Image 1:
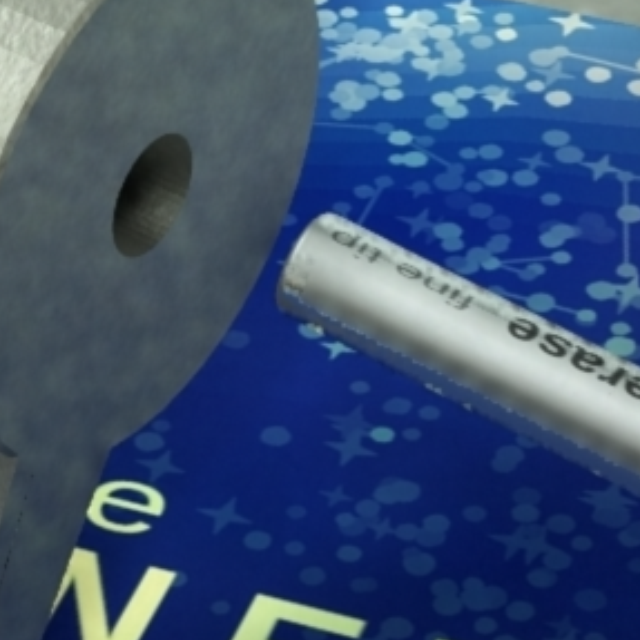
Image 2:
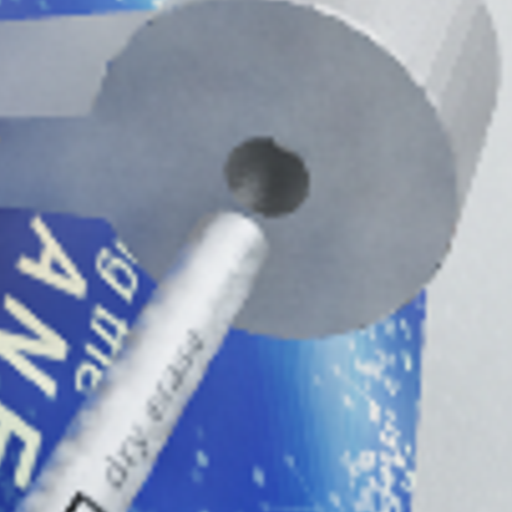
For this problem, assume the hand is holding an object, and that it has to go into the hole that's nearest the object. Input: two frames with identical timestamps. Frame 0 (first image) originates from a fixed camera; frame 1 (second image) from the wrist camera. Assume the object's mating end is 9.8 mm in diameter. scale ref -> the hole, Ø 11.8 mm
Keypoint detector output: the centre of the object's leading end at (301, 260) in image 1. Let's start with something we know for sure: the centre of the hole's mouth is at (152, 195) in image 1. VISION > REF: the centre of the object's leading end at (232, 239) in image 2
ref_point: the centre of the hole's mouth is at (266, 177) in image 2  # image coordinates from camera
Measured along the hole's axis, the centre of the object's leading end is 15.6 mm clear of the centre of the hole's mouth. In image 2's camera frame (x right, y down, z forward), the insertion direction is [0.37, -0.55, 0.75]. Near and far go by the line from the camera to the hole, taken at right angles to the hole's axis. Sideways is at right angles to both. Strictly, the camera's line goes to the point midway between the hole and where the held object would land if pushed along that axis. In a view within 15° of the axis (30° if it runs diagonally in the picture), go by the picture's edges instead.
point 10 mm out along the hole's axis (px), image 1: (244, 237)
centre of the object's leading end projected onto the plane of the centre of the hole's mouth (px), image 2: (267, 182)
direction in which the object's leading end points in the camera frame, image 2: [0.42, -0.65, 0.64]
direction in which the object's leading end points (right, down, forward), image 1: [-0.84, -0.42, 0.33]
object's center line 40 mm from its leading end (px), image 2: (97, 468)

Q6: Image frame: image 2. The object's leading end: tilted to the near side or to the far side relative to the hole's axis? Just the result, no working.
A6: near side

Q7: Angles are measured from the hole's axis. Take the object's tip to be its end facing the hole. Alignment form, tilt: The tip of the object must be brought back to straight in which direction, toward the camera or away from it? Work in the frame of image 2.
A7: The tip must be brought back 9° away from the camera.
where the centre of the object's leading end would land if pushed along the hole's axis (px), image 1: (157, 194)

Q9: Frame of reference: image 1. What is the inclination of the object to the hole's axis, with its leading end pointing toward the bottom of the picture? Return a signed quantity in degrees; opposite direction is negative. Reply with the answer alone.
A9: -2

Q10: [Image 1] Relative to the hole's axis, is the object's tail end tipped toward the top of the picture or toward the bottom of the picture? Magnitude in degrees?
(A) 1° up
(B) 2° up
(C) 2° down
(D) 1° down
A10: C
